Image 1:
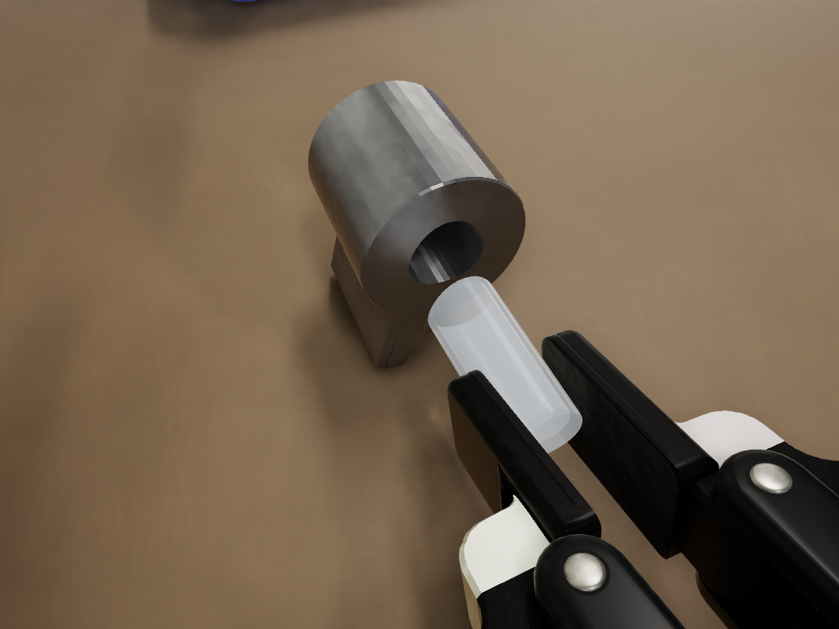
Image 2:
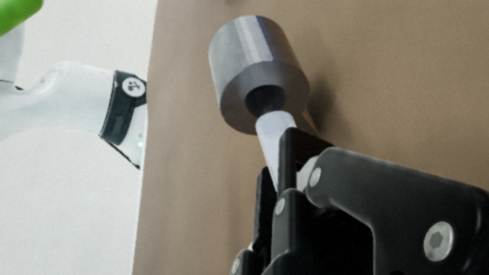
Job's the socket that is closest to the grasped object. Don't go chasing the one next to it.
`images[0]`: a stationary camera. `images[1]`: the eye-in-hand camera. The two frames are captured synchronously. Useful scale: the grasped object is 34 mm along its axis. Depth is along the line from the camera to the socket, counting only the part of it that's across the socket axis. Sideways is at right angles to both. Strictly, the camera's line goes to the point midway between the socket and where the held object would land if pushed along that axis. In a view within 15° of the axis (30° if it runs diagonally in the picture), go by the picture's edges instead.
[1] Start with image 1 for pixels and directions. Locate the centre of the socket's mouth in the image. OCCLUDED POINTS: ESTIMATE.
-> (446, 254)
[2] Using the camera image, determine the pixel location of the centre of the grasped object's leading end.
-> (461, 304)
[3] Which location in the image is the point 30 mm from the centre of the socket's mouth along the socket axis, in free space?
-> (512, 358)
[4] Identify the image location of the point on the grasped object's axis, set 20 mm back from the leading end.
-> (508, 377)
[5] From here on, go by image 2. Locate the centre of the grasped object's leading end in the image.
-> (274, 125)
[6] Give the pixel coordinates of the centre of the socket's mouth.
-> (265, 101)
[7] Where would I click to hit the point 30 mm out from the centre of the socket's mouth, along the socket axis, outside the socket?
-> (282, 150)
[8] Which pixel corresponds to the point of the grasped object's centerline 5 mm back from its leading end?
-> (277, 133)
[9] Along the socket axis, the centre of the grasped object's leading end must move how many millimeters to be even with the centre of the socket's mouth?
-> 12.5 mm
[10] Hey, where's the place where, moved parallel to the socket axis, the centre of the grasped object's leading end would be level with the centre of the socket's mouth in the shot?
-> (267, 106)
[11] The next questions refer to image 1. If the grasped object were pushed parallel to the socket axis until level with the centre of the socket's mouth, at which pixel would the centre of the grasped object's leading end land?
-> (437, 264)
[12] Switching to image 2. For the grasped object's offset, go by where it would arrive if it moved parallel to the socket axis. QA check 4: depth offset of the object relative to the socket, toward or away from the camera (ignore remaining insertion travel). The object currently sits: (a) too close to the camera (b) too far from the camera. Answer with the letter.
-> b
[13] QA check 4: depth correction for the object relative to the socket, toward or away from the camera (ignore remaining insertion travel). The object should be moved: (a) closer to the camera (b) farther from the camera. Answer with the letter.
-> a
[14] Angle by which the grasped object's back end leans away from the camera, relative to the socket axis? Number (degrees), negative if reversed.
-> -1
